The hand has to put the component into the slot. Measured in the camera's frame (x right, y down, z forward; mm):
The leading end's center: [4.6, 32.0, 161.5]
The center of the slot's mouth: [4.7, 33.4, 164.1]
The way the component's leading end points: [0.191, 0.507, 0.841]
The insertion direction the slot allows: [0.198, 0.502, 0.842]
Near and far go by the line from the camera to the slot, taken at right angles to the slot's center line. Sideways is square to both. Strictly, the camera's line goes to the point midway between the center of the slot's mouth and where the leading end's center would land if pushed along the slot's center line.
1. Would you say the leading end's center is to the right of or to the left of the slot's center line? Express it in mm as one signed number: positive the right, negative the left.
0.4
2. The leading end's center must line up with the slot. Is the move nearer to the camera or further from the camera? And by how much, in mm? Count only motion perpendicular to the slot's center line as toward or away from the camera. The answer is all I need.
Further, 0.4 mm
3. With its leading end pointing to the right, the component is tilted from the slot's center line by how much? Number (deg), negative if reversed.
-1
